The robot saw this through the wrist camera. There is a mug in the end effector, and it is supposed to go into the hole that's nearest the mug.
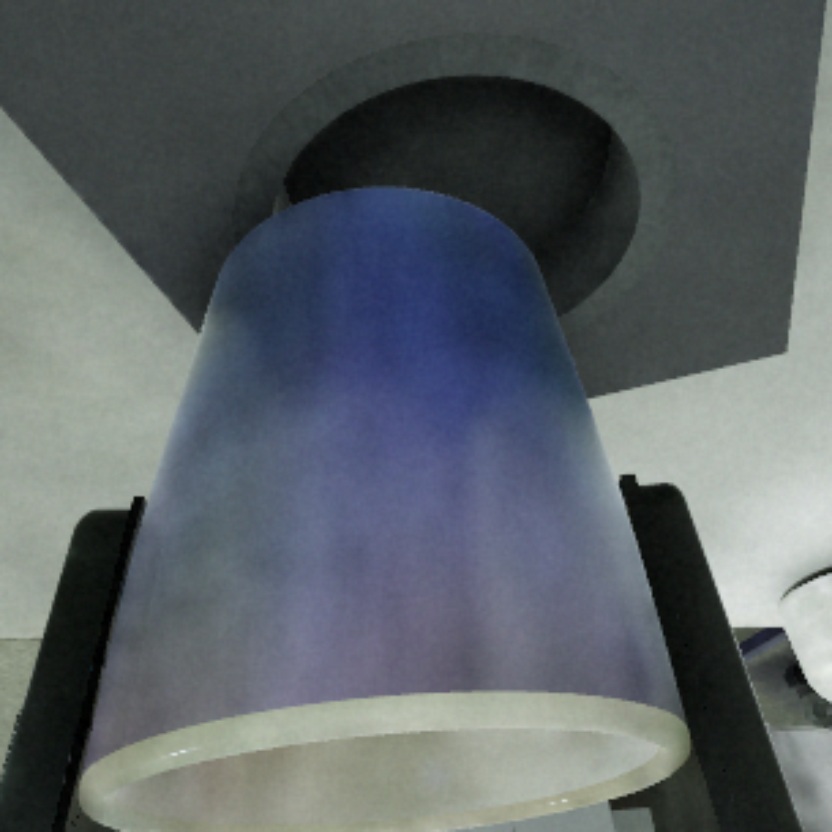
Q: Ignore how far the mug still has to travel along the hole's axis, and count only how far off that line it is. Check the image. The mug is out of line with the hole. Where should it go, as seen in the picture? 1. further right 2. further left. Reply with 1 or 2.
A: 1
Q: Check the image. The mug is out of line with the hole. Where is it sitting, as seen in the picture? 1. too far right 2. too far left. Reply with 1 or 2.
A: 2
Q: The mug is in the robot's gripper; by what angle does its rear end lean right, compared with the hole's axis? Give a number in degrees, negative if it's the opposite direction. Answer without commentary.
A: -0.7
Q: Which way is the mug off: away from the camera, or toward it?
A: away
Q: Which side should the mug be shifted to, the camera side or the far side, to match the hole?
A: The camera side, 12 mm.
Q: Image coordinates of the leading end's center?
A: (382, 302)
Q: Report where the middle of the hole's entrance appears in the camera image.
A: (458, 236)
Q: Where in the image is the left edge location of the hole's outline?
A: (276, 254)
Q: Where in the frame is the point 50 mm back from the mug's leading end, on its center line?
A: (390, 621)
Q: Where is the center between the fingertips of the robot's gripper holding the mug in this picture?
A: (387, 488)
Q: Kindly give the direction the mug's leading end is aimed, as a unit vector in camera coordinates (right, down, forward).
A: [-0.07, -0.69, 0.72]
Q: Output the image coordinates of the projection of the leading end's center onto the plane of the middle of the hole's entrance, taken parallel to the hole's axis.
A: (381, 292)
